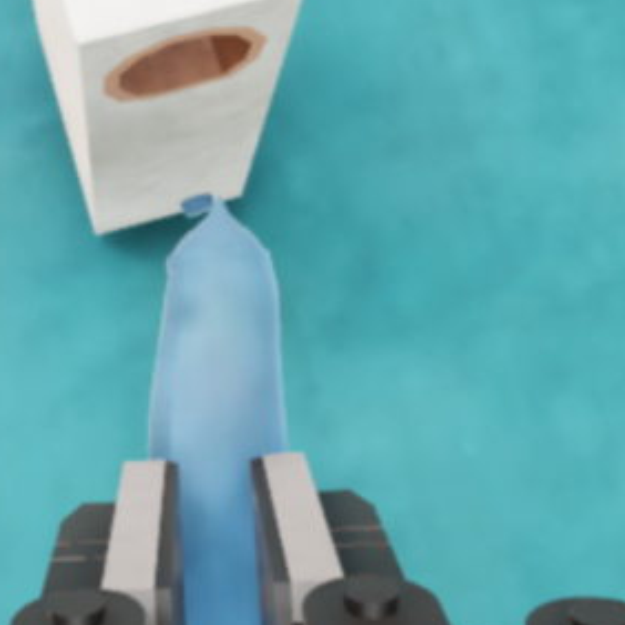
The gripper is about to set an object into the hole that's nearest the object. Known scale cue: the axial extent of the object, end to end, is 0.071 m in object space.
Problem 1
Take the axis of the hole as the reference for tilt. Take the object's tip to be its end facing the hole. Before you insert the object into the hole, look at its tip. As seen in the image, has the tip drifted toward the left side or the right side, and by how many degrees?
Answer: The right side, 17 degrees
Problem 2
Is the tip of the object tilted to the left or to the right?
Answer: The tip is tilted to the right.
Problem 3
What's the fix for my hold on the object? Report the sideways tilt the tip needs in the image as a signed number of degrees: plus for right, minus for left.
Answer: -17°
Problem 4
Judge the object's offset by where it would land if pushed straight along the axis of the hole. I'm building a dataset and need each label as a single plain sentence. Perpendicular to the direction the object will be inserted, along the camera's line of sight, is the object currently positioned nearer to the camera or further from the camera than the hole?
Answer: It is positioned further from the camera.
